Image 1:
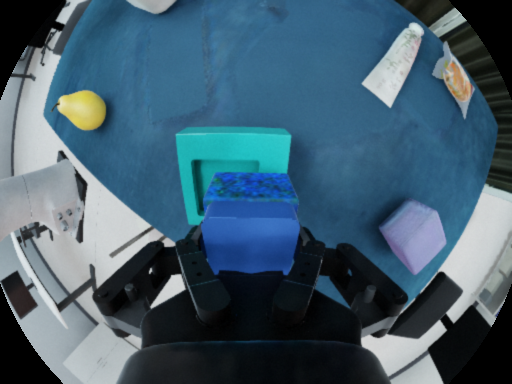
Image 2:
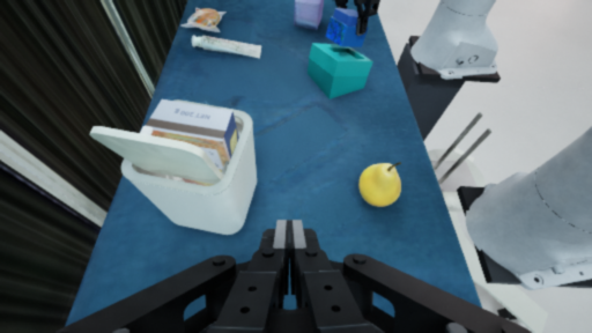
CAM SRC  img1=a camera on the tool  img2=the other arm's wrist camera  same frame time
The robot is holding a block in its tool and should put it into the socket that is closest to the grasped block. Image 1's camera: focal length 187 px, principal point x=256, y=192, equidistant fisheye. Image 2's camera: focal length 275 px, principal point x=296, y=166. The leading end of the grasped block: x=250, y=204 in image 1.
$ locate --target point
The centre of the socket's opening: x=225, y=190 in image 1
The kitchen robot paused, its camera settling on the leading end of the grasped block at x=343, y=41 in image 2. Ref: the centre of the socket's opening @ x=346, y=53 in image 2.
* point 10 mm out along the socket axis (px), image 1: x=224, y=195
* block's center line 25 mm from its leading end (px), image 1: x=250, y=221
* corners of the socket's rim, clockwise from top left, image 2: x=327, y=47, x=348, y=48, x=365, y=58, x=343, y=58
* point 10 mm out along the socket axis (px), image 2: x=347, y=48
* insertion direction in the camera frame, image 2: [-0.20, 0.75, 0.63]
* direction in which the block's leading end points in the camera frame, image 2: [-0.20, 0.74, 0.64]
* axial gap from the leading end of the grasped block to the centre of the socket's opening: 1.74 cm
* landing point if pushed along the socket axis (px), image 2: x=341, y=49
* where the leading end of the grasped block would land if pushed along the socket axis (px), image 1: x=250, y=195
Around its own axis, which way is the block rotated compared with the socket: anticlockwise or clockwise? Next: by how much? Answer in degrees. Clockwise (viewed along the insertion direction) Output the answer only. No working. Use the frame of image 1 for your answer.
anticlockwise, 0.8°
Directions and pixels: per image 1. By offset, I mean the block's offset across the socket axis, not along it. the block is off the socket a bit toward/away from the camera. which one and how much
away, 2.4 mm
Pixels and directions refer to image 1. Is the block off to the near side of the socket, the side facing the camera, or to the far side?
far
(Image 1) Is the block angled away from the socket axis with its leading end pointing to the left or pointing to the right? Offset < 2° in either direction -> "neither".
neither
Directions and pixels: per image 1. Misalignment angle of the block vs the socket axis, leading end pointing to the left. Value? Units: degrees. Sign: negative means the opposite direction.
-0.8
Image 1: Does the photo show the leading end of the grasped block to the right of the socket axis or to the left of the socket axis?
right
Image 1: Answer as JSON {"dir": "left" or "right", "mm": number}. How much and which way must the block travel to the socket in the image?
{"dir": "left", "mm": 25.1}
